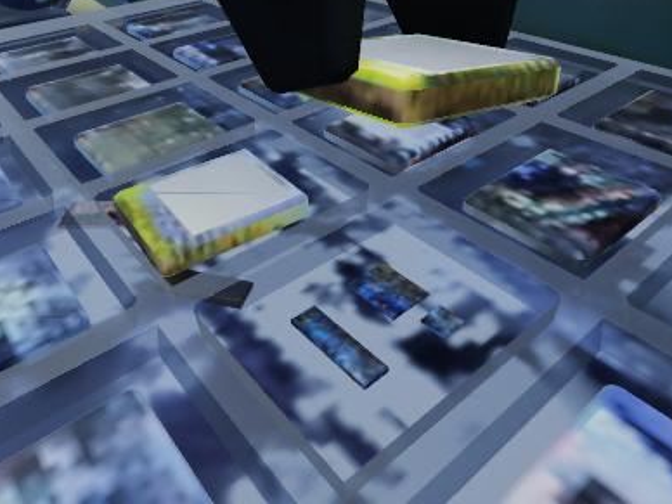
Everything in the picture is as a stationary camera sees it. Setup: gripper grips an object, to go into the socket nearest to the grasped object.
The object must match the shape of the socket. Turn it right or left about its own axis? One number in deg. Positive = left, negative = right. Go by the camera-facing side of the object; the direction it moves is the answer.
0
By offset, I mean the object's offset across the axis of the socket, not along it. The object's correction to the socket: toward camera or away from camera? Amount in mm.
Toward camera, 2.8 mm.
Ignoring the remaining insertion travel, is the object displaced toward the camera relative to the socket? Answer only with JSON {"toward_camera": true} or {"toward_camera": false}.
{"toward_camera": false}
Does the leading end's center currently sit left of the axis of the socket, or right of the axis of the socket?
Right
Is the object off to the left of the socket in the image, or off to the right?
It's off to the right.
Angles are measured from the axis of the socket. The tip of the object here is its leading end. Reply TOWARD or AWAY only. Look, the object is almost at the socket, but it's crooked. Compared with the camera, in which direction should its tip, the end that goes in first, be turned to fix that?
AWAY
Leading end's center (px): (410, 90)
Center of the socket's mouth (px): (376, 301)
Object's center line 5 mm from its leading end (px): (413, 54)
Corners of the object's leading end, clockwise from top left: (259, 83), (415, 64), (561, 97), (401, 132)
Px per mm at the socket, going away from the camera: 4.5
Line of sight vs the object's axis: 77 degrees
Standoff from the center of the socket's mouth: 35.0 mm
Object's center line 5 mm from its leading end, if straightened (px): (411, 56)
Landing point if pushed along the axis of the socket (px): (403, 291)
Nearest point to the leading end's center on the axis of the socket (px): (379, 97)
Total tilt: 11 degrees
